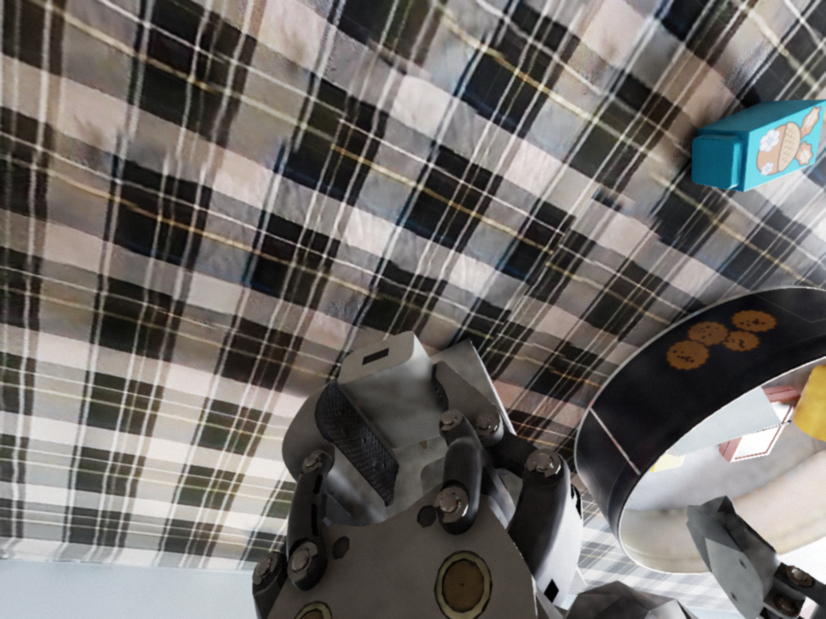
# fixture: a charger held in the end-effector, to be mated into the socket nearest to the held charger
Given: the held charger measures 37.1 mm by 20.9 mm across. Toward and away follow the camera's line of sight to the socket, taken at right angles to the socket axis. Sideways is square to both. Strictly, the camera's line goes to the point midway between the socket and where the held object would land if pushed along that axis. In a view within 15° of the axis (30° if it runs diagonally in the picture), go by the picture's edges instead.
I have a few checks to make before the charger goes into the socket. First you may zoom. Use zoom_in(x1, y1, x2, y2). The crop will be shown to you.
zoom_in(270, 250, 550, 530)
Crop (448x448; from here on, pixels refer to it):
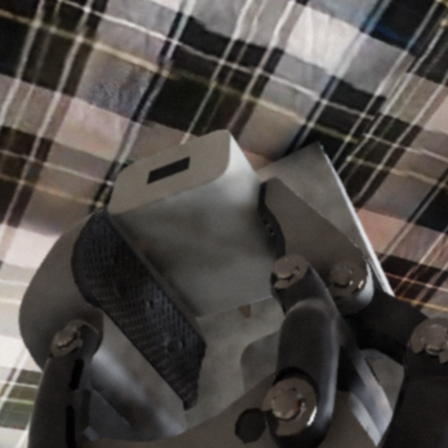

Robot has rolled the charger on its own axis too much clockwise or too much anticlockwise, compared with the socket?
clockwise

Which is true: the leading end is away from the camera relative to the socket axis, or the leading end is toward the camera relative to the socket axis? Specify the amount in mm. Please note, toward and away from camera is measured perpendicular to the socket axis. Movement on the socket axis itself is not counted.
Away, 19.8 mm

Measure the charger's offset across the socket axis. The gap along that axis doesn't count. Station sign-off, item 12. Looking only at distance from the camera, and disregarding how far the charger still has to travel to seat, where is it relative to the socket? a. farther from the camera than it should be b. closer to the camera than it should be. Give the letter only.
a

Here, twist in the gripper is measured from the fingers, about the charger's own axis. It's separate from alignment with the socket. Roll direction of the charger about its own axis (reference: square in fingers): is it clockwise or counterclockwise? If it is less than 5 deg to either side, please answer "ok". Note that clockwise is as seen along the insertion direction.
Clockwise

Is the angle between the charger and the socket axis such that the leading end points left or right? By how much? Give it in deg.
Left, 1.0 deg

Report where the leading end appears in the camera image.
(266, 307)

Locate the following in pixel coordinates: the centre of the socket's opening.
(300, 355)

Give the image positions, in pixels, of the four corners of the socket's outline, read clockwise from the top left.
(238, 348), (348, 299), (373, 364), (248, 417)

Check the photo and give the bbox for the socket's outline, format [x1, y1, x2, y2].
[238, 299, 373, 417]

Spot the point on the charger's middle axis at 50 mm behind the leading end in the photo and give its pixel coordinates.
(192, 204)

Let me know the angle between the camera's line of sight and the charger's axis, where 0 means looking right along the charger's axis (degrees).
42.7 deg

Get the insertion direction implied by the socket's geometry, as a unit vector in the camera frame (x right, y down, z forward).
[0.46, 0.75, 0.48]

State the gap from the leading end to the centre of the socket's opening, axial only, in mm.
3.1 mm

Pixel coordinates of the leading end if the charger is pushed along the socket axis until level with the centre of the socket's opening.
(270, 312)

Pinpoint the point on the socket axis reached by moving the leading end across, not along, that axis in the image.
(296, 350)
